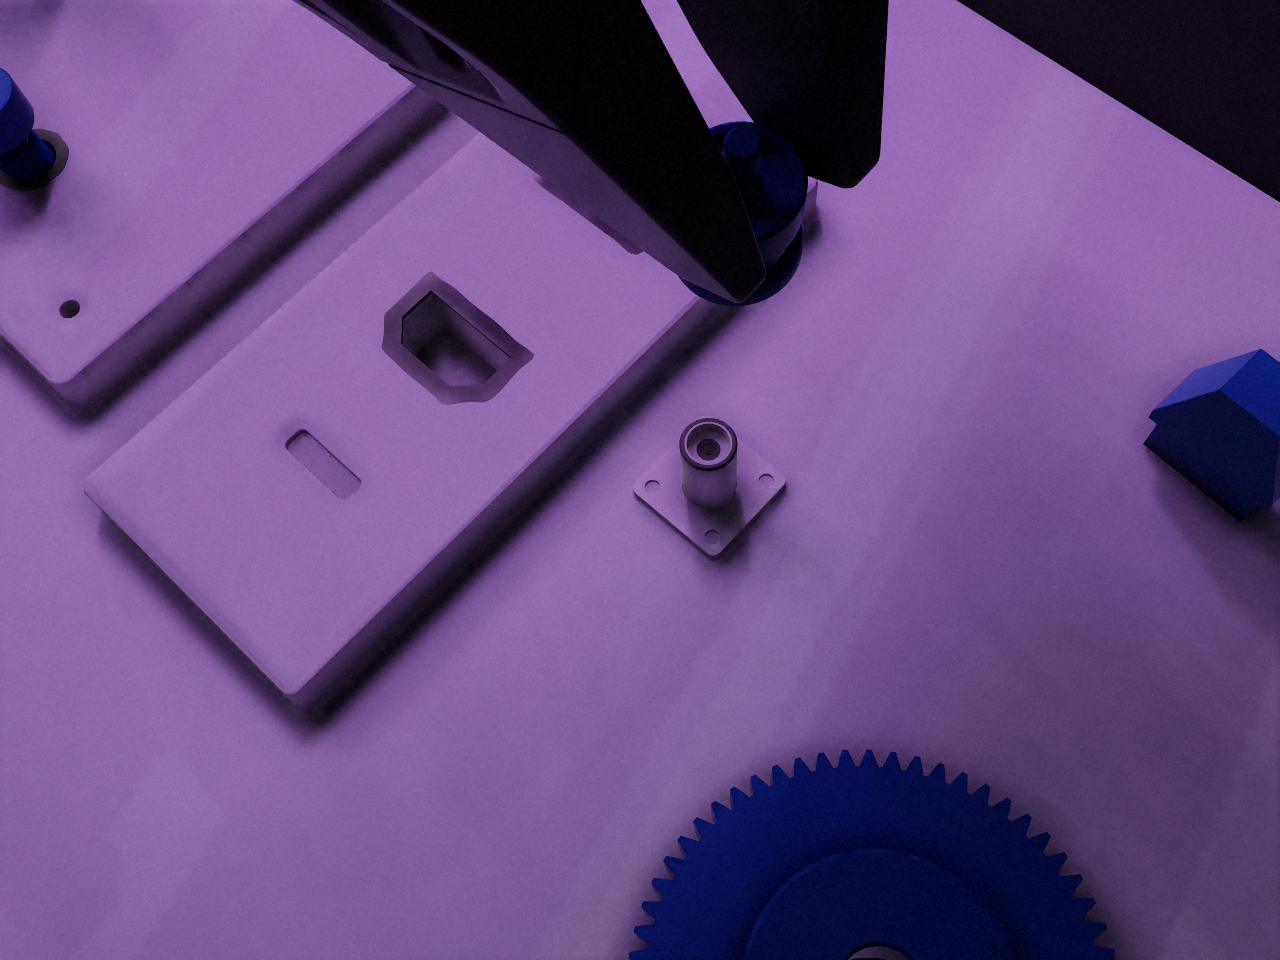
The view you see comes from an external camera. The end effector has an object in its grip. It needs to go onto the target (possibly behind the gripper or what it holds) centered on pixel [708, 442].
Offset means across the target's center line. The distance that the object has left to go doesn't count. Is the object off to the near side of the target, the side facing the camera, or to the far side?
far
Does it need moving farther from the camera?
No.
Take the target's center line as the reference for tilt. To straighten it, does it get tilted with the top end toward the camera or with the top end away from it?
Top away
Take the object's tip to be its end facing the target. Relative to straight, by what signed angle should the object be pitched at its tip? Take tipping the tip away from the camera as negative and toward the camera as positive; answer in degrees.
+7°
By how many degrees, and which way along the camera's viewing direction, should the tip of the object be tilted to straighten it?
7° toward the camera
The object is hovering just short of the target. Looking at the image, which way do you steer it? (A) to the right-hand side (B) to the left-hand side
B
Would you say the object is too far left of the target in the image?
No
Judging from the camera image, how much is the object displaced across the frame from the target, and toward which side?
4 mm toward the right
